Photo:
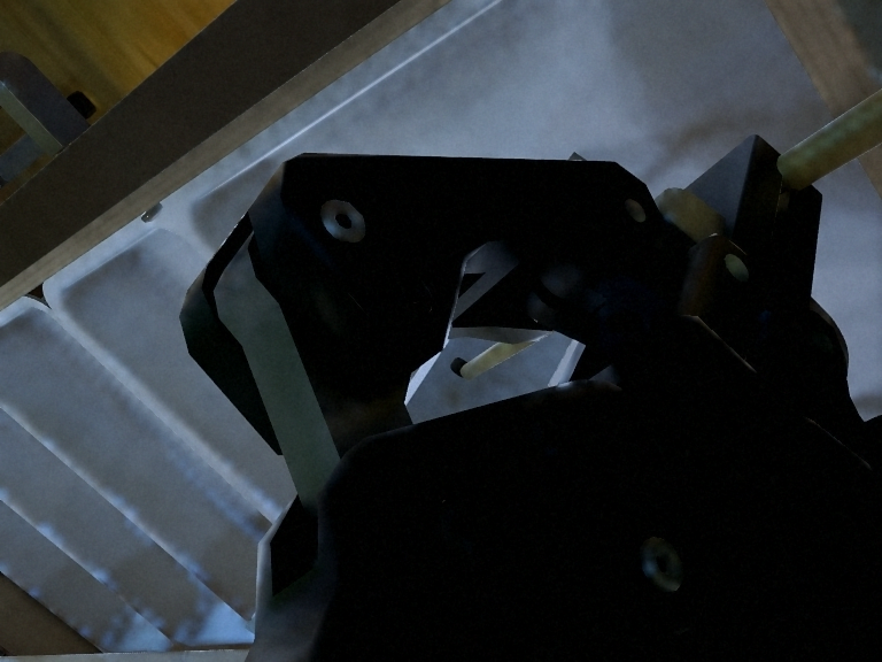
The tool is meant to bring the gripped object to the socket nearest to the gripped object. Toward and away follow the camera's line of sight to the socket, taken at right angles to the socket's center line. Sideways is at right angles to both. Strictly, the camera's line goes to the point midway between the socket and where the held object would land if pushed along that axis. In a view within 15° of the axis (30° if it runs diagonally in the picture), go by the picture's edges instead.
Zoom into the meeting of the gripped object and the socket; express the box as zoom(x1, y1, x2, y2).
zoom(430, 300, 550, 420)
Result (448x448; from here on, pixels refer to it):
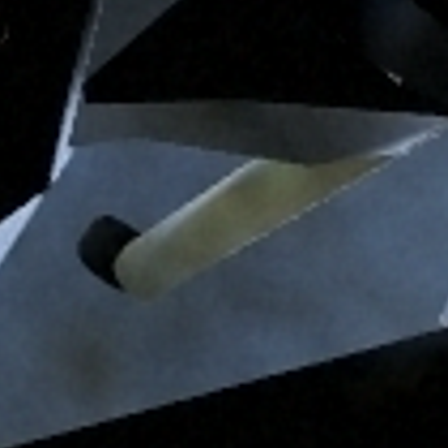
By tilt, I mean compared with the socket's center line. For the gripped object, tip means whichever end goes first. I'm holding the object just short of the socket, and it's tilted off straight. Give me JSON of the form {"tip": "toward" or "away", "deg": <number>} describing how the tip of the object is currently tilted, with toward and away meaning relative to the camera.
{"tip": "away", "deg": 5.7}
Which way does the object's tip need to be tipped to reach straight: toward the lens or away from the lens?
Toward the lens, by 5.7°.
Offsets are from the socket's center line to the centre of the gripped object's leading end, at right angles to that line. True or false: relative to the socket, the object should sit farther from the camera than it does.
True
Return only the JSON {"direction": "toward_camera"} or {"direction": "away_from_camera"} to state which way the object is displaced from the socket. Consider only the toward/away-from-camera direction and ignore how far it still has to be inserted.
{"direction": "toward_camera"}
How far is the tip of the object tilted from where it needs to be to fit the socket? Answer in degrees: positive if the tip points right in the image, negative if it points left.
-9.6°
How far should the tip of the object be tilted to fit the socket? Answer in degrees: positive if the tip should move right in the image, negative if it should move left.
+9.6°
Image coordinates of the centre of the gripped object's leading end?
(141, 271)
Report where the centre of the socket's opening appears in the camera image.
(116, 253)
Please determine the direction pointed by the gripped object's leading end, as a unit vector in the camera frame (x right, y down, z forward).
[-0.46, 0.33, 0.83]
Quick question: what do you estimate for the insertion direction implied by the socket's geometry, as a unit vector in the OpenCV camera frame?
[-0.39, 0.50, 0.77]
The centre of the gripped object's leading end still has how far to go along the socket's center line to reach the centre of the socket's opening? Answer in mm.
4.5 mm
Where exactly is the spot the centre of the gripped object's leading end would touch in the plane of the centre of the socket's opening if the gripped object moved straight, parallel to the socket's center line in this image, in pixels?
(116, 300)
